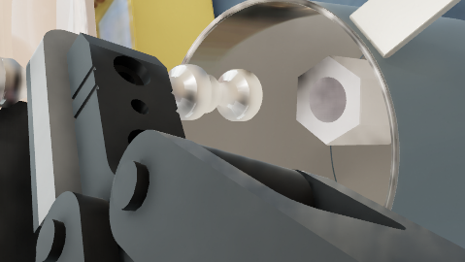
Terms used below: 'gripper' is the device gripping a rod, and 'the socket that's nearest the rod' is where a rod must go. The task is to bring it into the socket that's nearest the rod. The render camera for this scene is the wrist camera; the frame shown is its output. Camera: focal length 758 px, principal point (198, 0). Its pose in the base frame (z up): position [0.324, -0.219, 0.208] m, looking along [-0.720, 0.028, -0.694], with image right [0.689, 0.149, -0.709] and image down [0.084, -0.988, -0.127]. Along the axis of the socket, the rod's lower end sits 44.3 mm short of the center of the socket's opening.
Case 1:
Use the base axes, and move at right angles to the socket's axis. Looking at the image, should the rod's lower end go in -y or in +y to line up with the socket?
-y

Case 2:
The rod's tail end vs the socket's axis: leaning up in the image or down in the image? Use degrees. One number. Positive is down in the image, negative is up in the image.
0
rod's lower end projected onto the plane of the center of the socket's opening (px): (356, 101)
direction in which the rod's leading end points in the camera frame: [0.71, 0.12, 0.70]
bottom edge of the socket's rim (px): (326, 122)
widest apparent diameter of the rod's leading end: 52 px
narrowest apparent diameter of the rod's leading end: 38 px

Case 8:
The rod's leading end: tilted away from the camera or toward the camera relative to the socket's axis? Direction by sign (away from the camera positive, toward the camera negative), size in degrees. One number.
0
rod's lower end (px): (244, 95)
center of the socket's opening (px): (327, 99)

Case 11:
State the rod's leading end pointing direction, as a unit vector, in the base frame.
[0.00, 0.00, -1.00]

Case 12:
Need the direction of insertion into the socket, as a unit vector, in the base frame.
[0.00, 0.00, -1.00]

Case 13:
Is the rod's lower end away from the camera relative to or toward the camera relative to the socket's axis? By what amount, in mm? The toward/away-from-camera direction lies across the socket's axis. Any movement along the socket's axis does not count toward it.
toward, 9.3 mm

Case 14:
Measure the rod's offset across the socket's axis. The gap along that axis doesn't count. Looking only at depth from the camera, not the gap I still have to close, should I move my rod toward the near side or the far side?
Toward the far side.
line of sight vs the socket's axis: 36°
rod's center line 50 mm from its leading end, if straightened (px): (59, 84)
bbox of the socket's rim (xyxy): [309, 77, 346, 122]
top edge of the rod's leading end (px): (246, 69)
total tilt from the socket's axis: 0°
